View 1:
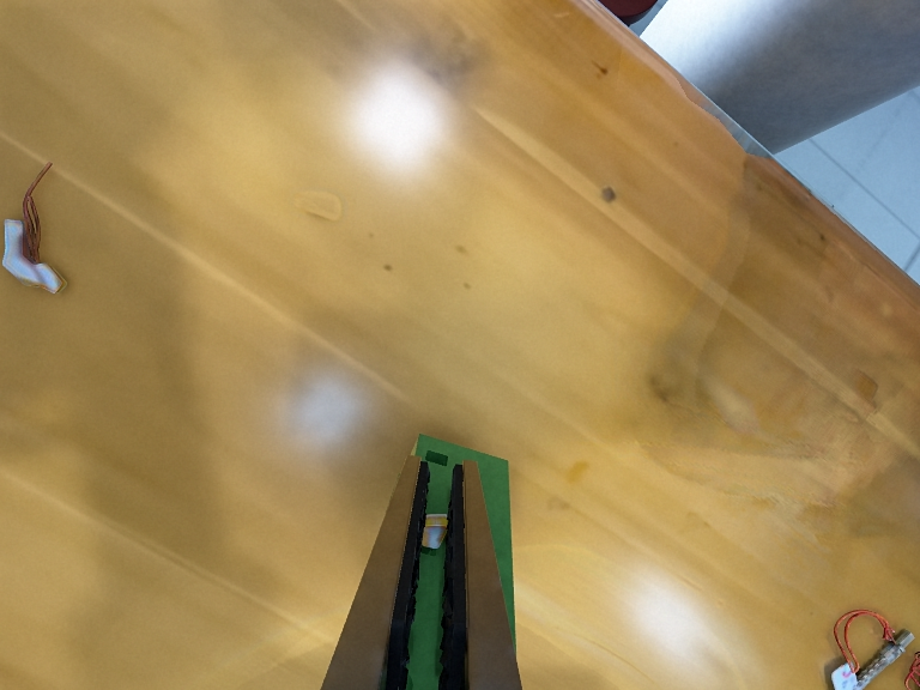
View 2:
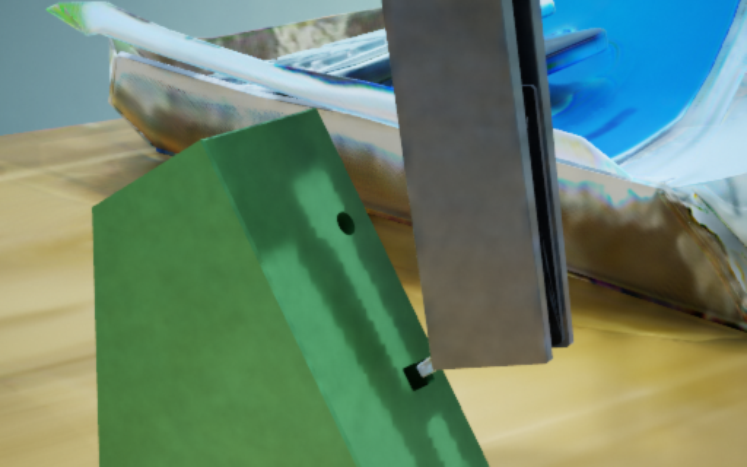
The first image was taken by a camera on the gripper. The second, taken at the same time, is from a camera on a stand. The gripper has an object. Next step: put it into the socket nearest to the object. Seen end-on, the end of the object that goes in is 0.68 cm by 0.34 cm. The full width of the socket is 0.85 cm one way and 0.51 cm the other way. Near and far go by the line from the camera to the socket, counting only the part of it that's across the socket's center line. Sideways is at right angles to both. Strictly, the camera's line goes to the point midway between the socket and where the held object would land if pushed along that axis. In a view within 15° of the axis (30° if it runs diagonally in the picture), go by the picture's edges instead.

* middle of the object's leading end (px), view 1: [430, 544]
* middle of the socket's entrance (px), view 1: [423, 545]
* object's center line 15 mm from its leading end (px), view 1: [438, 518]
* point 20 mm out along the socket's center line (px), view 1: [444, 507]
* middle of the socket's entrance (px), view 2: [419, 374]
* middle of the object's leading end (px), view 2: [421, 370]
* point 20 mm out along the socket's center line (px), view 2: [492, 339]
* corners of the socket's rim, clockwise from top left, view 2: [402, 368], [424, 358], [435, 380], [413, 391]
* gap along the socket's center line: 2.3 mm
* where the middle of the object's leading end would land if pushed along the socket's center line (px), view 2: [413, 374]
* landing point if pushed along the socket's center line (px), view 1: [428, 548]
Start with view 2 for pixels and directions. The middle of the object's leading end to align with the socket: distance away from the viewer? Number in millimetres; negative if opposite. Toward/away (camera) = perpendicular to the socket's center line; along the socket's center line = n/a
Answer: +1.6
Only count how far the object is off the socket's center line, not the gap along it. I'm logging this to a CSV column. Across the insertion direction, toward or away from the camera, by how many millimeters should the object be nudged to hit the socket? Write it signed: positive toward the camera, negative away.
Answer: -1.6
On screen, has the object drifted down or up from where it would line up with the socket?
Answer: Up
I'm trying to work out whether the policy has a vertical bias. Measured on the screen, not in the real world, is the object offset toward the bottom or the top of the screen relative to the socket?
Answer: Top
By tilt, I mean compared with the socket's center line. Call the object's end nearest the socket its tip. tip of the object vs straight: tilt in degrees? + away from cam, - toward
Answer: -8°
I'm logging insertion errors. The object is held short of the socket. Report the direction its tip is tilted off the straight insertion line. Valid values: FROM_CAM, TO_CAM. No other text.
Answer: TO_CAM
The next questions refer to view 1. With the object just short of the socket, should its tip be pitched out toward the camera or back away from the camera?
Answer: Out toward the camera
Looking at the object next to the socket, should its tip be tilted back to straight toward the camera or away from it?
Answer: Its tip should be tilted back toward the camera.
